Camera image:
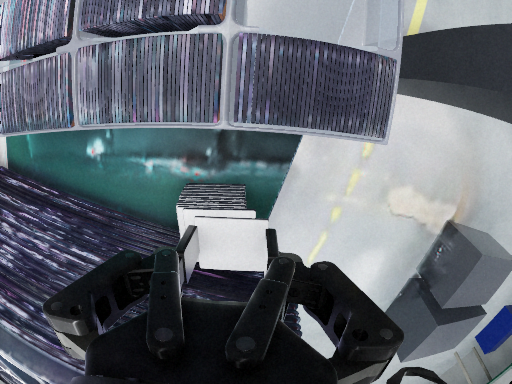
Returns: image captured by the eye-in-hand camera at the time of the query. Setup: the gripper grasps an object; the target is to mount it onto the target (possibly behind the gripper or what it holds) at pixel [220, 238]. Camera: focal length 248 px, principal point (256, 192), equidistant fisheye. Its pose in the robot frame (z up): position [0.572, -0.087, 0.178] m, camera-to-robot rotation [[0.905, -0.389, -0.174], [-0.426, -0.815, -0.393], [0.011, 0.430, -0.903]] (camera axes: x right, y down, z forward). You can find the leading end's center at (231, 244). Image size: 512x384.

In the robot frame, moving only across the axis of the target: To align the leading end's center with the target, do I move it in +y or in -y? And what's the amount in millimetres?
7 mm +y
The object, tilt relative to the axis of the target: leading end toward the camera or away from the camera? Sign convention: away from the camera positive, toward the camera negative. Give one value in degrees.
-2
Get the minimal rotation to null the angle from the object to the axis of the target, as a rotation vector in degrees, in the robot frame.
[-1, 1, 0]
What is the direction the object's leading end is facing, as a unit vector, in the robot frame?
[0.02, 0.02, -1.00]
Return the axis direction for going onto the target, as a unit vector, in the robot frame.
[0.00, 0.00, -1.00]
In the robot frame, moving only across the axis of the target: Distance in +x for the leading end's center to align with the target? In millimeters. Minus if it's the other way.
-5
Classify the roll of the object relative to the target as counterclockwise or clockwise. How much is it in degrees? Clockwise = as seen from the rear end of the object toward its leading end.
1° clockwise
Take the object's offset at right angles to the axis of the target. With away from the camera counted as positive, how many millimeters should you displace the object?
-3 mm
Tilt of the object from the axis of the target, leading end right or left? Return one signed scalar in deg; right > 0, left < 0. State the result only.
1
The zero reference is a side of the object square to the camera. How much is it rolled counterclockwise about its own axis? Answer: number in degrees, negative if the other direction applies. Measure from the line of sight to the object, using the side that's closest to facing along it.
7
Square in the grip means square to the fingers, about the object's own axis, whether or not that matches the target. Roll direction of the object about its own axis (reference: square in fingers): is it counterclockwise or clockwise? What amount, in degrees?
1° counterclockwise
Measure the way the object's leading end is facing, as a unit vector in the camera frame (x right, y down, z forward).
[0.00, -0.45, 0.89]
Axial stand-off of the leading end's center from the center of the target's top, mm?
1 mm
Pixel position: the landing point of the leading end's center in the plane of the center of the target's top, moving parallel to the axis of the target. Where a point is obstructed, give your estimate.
(231, 243)
